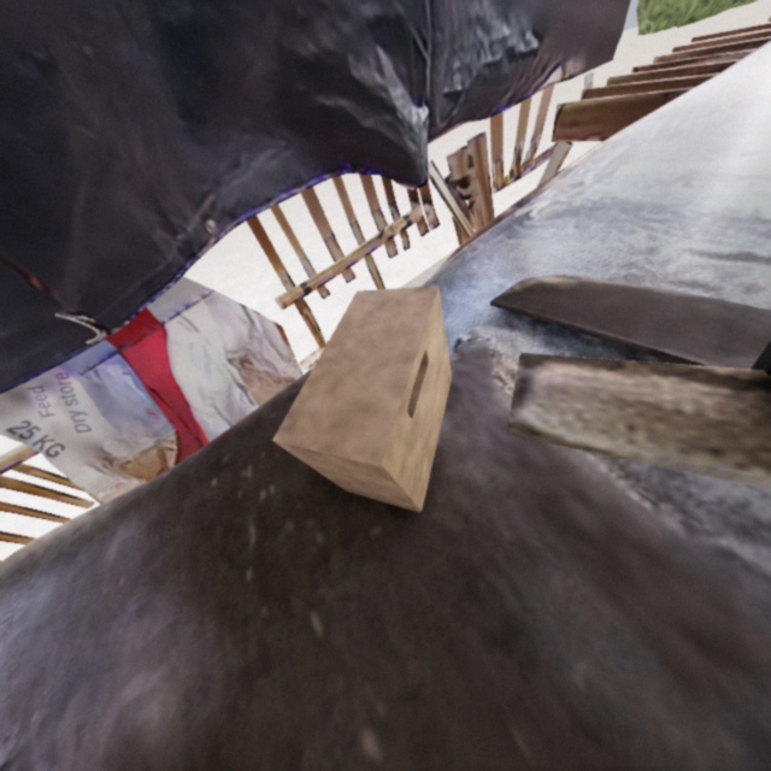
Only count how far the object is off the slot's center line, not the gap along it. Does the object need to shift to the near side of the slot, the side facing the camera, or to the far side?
far
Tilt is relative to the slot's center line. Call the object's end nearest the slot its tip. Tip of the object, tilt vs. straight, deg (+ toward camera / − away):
-3°
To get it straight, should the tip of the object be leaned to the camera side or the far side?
Lean it 3° to the camera side.
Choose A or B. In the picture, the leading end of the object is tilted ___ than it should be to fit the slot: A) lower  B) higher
B
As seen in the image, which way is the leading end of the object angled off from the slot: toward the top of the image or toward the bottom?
top
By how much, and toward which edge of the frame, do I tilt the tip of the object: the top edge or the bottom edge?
3° toward the bottom edge
